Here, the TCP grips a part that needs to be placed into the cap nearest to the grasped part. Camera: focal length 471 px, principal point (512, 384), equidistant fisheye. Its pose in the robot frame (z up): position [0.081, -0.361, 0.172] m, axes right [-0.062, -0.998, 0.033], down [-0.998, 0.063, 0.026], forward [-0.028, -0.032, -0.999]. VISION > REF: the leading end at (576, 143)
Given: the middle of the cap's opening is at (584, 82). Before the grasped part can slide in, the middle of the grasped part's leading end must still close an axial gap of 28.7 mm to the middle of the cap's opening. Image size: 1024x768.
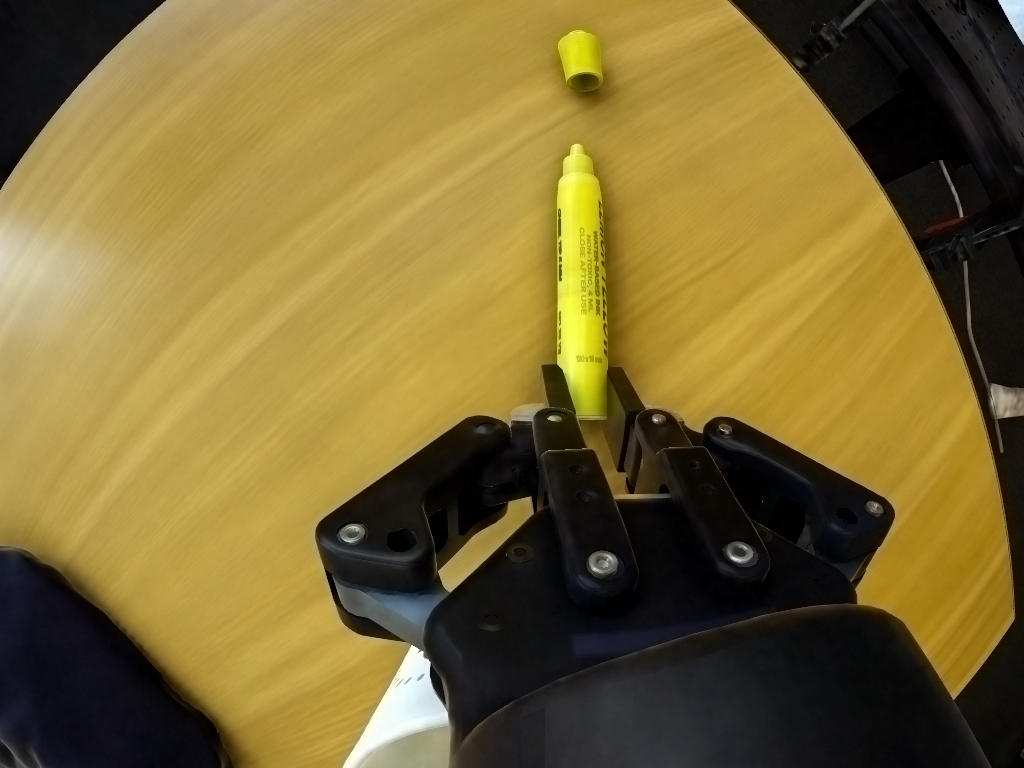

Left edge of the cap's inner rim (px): (569, 83)
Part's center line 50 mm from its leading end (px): (581, 253)
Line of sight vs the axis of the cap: 55.7°
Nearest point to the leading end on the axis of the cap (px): (592, 138)
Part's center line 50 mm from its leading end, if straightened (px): (588, 258)
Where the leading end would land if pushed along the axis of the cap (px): (569, 88)
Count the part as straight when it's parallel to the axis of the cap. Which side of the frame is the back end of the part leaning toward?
Left
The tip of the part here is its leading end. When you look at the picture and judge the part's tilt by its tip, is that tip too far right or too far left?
The tip is too far right.
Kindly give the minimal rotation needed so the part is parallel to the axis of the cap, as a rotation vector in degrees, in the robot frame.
[0, -7, 5]
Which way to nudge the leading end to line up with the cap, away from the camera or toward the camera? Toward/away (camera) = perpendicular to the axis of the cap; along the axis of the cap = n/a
Toward
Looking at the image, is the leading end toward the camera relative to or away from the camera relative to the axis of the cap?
Away
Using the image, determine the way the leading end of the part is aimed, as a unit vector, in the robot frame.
[0.99, -0.08, -0.12]
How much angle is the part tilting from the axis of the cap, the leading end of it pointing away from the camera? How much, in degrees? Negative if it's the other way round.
8.0
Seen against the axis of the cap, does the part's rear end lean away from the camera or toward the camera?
Toward
